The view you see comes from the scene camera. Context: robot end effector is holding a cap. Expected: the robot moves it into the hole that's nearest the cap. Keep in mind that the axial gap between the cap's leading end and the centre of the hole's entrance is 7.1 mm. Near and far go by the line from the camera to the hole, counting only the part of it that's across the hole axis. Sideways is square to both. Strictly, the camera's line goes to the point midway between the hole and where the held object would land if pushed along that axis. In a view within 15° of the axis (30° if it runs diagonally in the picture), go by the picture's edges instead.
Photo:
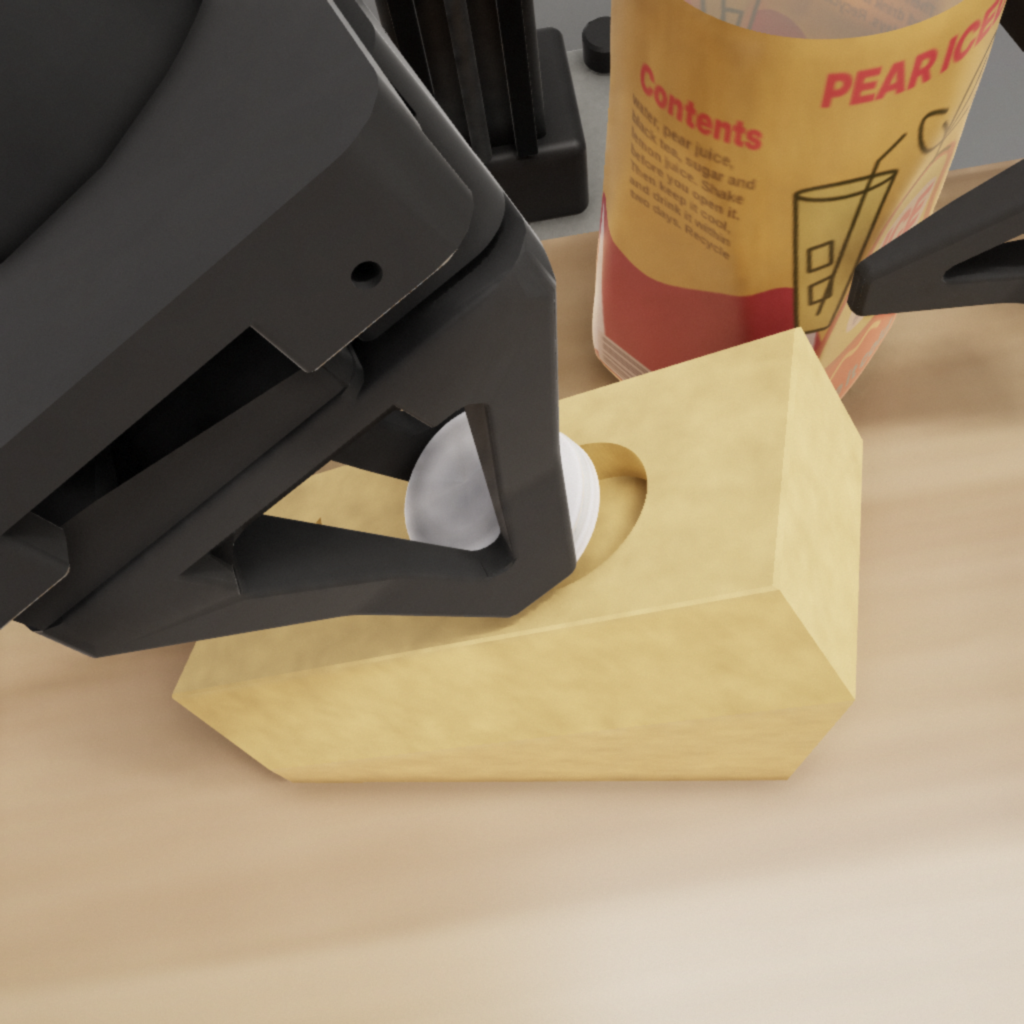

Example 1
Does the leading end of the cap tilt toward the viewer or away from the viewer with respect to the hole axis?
Away
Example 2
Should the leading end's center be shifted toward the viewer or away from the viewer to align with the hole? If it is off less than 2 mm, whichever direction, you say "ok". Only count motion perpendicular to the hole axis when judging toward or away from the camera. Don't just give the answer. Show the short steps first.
Leading end at [526, 516], hole at [561, 515]
Gap along the axis ≈ 7.1 mm
Pushed straight in, it lands at [548, 541]
Its miss has a component of 11.6 px toward the viewer
Scale that way ≈ 3.5 px/mm
Offset = 11.6 / 3.5 = 3.3 mm
So: Away
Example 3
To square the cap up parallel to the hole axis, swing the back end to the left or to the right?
Right
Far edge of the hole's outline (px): [525, 474]
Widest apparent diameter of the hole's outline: 193 px
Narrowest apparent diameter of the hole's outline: 117 px
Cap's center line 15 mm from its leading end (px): [470, 484]
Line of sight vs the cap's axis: 44 deg
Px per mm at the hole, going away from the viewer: 3.5
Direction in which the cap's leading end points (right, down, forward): [0.61, 0.34, 0.71]
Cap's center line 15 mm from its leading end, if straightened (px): [478, 459]
